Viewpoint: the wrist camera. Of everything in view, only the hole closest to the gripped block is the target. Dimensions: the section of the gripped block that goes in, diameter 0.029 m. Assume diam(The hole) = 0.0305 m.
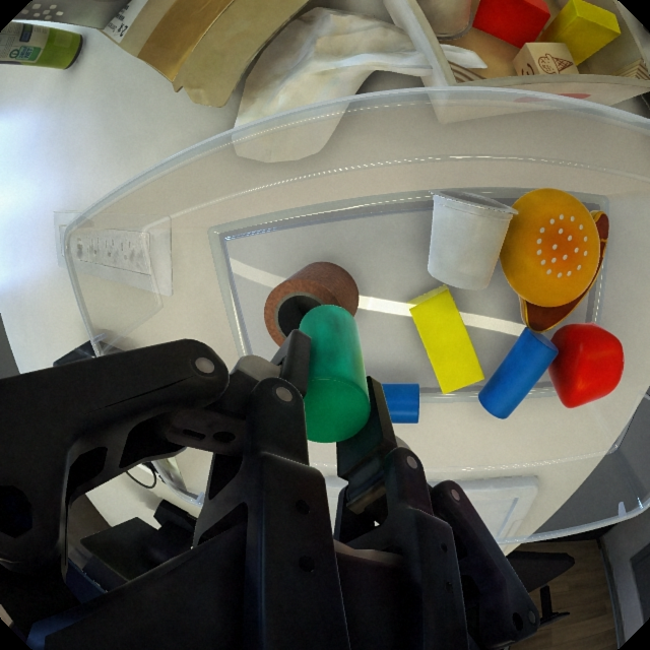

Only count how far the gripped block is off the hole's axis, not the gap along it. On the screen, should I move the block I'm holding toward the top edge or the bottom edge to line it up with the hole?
bottom
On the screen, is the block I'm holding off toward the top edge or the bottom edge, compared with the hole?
top
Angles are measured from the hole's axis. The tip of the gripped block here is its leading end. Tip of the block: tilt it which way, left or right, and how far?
14.1° to the right
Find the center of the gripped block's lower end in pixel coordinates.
(328, 331)
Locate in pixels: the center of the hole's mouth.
(303, 321)
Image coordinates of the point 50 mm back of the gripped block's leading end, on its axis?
(328, 393)
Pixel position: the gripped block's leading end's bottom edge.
(328, 357)
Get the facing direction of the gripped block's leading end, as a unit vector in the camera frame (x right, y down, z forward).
[0.01, -0.40, 0.91]
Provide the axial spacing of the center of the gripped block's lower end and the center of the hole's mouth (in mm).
17 mm
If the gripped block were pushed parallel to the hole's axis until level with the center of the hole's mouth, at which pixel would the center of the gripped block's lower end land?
(336, 318)
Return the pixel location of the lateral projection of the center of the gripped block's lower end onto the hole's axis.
(292, 334)
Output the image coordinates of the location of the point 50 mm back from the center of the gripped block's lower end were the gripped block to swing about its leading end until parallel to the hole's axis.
(293, 391)
